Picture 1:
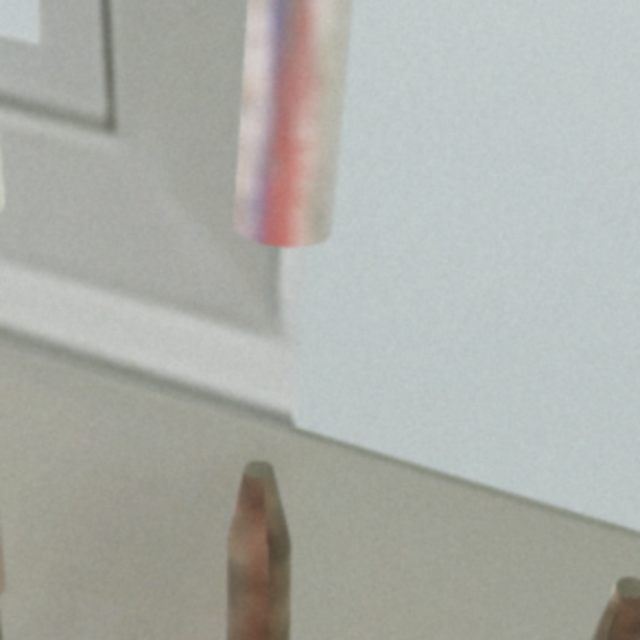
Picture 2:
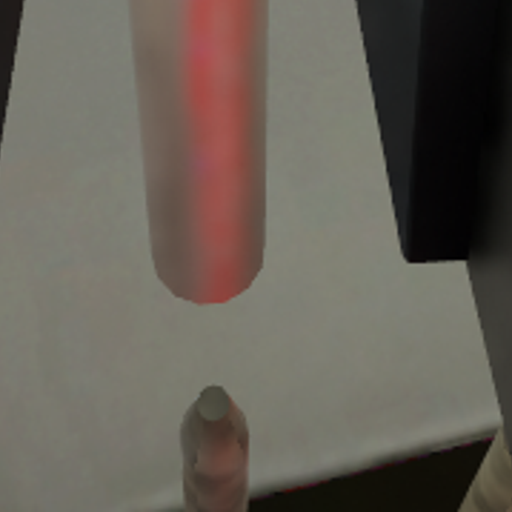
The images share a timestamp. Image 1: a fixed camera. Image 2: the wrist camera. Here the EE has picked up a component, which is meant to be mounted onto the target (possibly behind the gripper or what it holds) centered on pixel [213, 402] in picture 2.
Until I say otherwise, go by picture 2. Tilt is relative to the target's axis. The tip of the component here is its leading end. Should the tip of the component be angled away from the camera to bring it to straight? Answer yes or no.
yes
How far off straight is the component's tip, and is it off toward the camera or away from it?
6°, toward the camera
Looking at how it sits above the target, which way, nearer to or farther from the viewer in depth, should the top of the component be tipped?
Toward the viewer
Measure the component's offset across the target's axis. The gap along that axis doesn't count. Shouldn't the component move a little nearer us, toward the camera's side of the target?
Yes
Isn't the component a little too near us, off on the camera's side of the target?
No
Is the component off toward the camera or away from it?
away
